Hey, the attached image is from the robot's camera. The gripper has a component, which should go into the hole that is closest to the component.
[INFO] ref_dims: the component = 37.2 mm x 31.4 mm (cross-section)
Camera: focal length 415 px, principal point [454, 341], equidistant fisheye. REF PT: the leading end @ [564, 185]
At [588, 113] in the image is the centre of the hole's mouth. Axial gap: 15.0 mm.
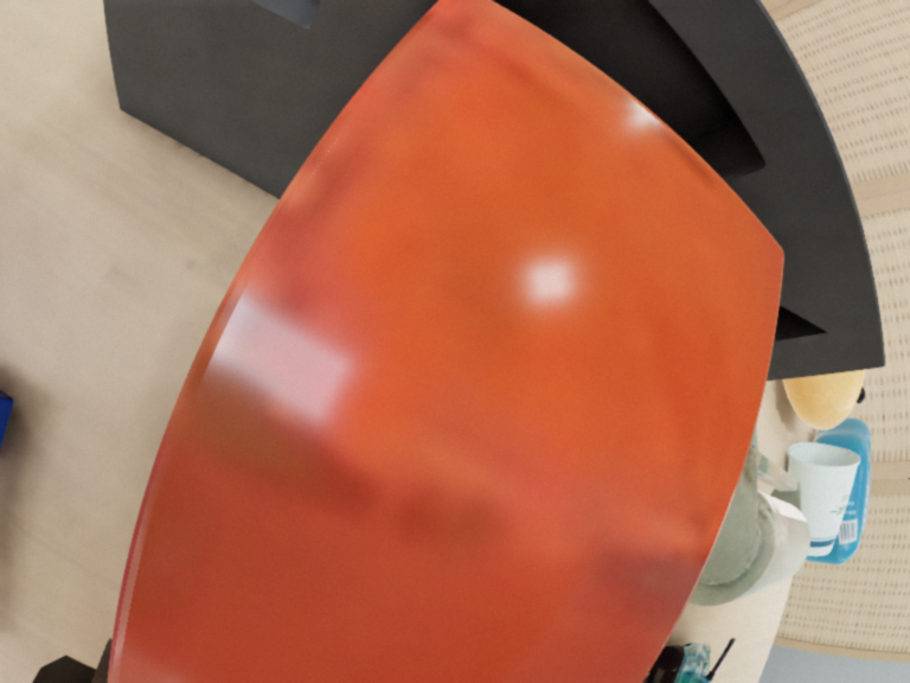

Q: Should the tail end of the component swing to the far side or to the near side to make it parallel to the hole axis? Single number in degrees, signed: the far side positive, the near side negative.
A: -8
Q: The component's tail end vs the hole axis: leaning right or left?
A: Left
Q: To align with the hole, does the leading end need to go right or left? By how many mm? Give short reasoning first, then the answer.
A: Leading end at [564, 185], hole at [588, 113]
Gap along the axis ≈ 15.0 mm
Pushed straight in, it lands at [583, 109]
Its miss has a component of 5.5 px left
Scale that way ≈ 7.72 px/mm
Offset = 5.5 / 7.72 = 0.7 mm
Answer: Right, 0.7 mm
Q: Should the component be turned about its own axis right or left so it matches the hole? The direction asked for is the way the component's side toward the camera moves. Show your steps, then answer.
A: Across its leading end, its midline runs from [410, 93] to [680, 273]
Matched to the hole, that would run from [421, 74] to [659, 277]
So it's rolled about 11° left
Answer: Right
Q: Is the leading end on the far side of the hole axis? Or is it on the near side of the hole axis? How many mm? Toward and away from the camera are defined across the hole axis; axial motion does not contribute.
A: Near side, 0.4 mm
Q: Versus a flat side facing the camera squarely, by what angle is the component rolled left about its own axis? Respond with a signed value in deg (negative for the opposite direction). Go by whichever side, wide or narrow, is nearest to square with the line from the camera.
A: -20
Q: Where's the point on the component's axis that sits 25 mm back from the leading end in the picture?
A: [469, 406]
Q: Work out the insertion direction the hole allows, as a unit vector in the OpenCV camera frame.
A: [0.33, -0.88, 0.34]
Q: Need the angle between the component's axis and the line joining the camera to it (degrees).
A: 54°
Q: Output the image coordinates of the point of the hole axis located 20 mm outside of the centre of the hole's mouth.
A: [561, 222]
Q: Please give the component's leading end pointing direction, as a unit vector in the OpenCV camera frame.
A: [0.41, -0.89, 0.19]
